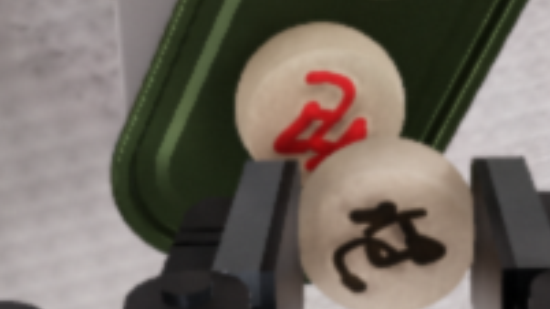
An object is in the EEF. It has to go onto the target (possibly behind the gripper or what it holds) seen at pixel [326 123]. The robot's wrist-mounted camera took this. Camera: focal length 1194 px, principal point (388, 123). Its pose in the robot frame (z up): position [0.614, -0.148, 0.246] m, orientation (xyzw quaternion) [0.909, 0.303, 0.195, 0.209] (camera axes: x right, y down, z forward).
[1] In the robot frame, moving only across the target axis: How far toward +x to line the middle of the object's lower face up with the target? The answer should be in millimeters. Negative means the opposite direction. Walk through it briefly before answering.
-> Move to the right ≈ -3.5 mm, along [0.54, 0.84, 0.00]
Move further from the camera ≈ -8.1 mm, along [0.84, -0.54, 0.00]
x: -3.5 × 0.54 + -8.1 × 0.84 = -8.7 mm
So: -8.7
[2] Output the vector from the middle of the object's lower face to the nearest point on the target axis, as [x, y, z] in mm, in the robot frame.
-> [-8.7, 1.4, 0.0]
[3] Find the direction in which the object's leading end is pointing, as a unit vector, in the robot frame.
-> [0.18, 0.12, -0.98]
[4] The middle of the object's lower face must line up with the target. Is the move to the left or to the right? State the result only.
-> left
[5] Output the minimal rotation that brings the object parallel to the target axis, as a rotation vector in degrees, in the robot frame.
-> [-7, 10, 0]
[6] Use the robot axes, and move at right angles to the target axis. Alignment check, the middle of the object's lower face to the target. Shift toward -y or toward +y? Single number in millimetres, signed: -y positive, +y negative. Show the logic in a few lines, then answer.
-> Move to the right ≈ -3.5 mm, along [0.54, 0.84, 0.00]
Move further from the camera ≈ -8.1 mm, along [0.84, -0.54, 0.00]
y: -3.5 × 0.84 + -8.1 × -0.54 = 1.4 mm
So: -1.4
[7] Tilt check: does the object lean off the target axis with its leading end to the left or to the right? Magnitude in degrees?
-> right, 11 degrees
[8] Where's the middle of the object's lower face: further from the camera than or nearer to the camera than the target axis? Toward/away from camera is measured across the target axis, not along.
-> further
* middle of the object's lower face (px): (385, 206)
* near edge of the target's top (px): (300, 56)
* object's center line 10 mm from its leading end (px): (387, 248)
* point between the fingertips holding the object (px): (387, 247)
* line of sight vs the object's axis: 33 degrees
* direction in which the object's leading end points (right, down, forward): [-0.02, -0.49, 0.87]
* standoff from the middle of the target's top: 12.9 mm
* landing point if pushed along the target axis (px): (366, 158)
